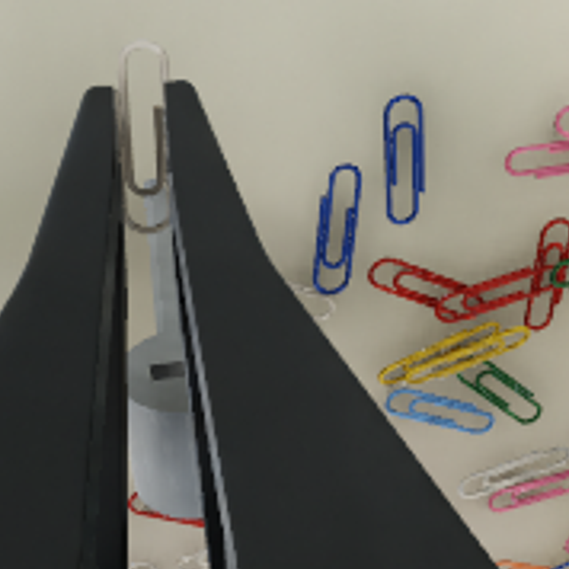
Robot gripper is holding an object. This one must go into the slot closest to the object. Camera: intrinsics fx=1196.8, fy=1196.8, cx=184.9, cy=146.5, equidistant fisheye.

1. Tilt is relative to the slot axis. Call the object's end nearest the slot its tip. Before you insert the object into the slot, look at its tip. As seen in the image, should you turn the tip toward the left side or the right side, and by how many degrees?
The right side, 3 degrees
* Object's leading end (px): [149, 233]
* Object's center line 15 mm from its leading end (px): [142, 131]
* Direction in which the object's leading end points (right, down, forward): [0.04, 0.88, 0.47]
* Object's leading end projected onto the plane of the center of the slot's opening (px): [168, 371]
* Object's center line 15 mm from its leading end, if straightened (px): [136, 132]
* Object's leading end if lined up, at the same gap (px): [165, 231]
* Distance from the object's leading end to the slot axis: 2.1 mm
